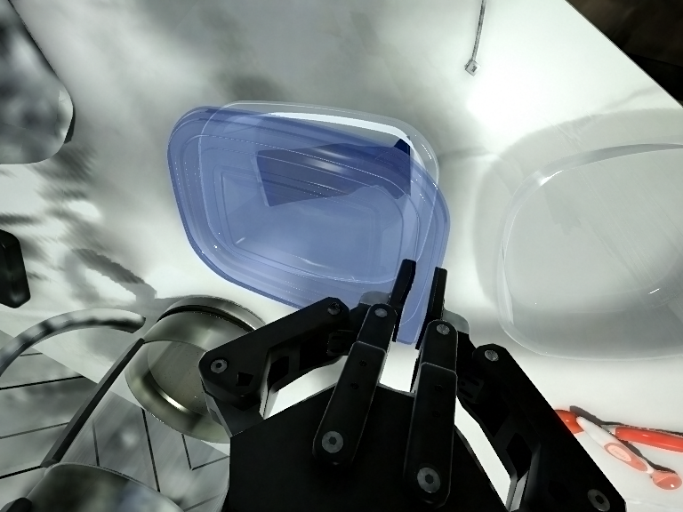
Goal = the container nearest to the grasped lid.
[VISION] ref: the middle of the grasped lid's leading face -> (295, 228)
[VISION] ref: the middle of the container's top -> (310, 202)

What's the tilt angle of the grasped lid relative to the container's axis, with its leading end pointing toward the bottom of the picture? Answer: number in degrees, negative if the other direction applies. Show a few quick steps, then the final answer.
Leading end at (295, 228)
10 mm back along its center line: (286, 238)
If it were straight, that would be at (289, 237)
The difference has a component of 1.9 px toward the bottom of the picture
At about 1.65 px/mm, that's 1.9 / 1.65 = 1.2 mm
Its back end leans asin(1.2 / 10) = 7° that way, so its leading end points toward the top of the picture
So: -7

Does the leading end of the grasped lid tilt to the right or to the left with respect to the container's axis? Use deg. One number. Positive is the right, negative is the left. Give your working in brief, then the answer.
Leading end at (295, 228)
10 mm back along its center line: (286, 238)
If it were straight, that would be at (289, 237)
The difference has a component of 3.6 px to the left
At about 1.78 px/mm, that's 3.6 / 1.78 = 2.0 mm
Its back end leans asin(2.0 / 10) = 12° that way, so its leading end points to the right
So: 12

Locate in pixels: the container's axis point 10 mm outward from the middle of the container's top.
(306, 208)

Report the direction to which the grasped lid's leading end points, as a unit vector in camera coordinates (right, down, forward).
[0.38, -0.57, 0.73]

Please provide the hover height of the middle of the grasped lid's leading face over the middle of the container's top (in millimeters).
38.4 mm

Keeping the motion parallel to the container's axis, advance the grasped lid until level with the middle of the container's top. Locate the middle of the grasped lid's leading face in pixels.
(312, 203)
